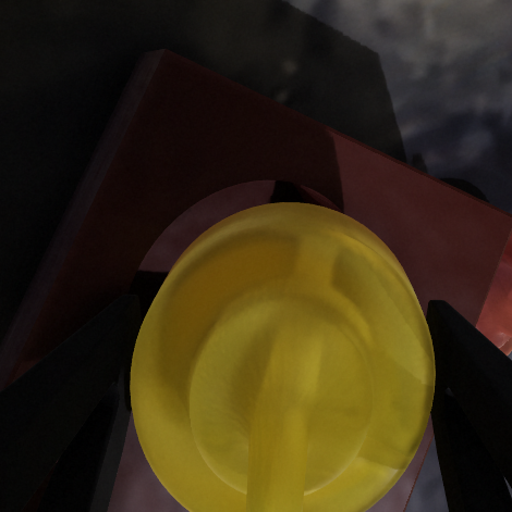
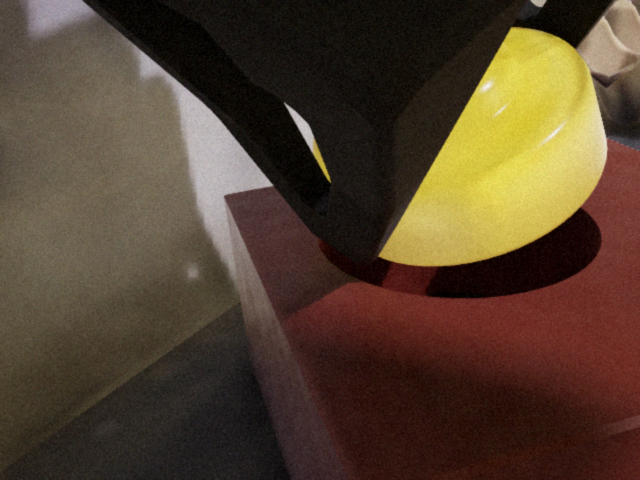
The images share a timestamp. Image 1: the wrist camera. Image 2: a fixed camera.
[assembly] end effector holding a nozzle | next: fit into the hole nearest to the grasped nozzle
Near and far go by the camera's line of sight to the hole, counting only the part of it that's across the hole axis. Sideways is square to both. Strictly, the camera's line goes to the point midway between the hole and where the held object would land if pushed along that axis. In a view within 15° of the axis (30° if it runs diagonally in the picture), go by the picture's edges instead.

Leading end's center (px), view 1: x=284, y=339
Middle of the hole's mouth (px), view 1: x=255, y=312
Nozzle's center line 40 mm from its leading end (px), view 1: x=276, y=495
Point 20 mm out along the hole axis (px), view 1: x=288, y=360
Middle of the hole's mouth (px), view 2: x=453, y=226
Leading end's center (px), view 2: x=462, y=169
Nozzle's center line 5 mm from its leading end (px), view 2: x=455, y=149
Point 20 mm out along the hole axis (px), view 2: x=452, y=133
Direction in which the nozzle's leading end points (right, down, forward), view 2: [0.39, 0.72, 0.58]
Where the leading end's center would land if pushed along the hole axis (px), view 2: x=462, y=223
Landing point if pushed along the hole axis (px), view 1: x=265, y=313
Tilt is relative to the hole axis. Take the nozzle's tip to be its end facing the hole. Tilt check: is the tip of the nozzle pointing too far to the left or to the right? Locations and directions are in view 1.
right
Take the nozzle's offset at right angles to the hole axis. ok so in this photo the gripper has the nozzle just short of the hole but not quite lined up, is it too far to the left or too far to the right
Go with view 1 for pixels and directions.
too far to the right
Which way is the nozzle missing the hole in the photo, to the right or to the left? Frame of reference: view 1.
It's missing it to the right.
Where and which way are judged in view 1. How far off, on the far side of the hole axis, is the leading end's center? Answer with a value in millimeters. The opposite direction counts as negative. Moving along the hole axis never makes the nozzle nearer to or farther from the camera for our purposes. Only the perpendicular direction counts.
2
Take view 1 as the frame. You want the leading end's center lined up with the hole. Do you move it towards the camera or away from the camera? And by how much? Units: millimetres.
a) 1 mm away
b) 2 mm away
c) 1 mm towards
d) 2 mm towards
d
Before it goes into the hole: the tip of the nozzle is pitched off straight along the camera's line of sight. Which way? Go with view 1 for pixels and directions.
Away from the lens
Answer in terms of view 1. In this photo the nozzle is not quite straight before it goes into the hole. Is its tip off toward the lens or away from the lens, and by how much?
Away from the lens, 14°
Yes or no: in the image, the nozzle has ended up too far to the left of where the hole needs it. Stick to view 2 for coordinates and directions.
No
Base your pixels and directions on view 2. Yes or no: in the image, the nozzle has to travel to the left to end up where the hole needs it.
Yes
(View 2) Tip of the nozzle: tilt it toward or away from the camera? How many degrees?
Toward, 16°
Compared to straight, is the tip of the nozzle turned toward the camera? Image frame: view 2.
No
